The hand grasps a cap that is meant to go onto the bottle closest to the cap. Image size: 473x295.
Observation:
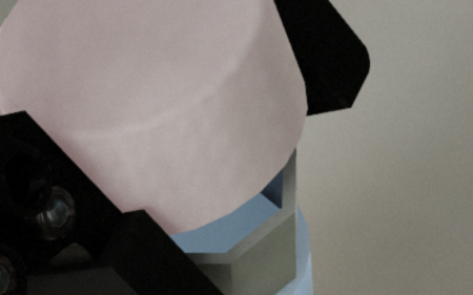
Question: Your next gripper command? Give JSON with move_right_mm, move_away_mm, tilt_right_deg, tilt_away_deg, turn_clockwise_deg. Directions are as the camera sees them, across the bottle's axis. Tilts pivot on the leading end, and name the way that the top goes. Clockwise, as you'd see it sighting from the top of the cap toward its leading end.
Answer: {"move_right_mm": 1.6, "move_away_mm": -1.2, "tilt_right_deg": 13, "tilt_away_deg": -7, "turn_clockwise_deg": 0}
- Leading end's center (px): [171, 129]
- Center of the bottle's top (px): [190, 176]
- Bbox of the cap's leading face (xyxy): [40, 27, 307, 239]
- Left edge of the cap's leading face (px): [39, 166]
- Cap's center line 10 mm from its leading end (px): [142, 65]
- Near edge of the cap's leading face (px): [176, 234]
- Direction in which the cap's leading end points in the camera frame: [0.34, 0.59, 0.73]
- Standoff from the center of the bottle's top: 7.0 mm
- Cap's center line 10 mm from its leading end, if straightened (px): [165, 70]
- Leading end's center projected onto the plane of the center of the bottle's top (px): [175, 169]
